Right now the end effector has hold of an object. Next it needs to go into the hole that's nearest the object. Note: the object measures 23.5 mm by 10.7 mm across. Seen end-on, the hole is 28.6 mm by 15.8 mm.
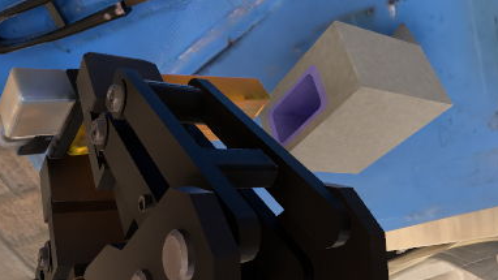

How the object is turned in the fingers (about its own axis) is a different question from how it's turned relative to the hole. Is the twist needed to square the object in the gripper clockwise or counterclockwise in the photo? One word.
counterclockwise

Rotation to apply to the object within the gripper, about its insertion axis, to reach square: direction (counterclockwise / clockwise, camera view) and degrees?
counterclockwise, 7°

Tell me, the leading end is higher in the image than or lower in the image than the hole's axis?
Lower

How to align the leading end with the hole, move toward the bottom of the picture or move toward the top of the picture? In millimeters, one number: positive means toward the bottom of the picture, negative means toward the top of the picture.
-2.3

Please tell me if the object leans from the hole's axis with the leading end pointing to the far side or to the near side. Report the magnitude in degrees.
Far side, 17°

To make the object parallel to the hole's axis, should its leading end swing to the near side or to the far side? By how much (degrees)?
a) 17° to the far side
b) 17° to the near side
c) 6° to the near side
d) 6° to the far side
b

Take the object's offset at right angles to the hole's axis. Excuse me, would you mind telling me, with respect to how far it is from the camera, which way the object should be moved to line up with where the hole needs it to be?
Nearer the camera

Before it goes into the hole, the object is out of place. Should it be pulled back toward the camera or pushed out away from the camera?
Pulled back

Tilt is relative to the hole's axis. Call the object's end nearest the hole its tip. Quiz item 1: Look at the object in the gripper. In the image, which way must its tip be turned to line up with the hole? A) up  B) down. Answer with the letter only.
B

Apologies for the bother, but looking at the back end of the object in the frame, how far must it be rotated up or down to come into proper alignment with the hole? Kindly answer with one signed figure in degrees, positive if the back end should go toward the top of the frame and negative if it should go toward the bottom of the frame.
+7°

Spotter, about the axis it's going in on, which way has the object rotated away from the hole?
Counterclockwise
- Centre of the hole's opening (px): (295, 109)
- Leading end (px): (249, 108)
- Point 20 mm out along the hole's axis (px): (250, 102)
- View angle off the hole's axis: 54°
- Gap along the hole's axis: 19.3 mm
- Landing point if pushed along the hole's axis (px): (291, 114)
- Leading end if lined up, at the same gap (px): (252, 103)
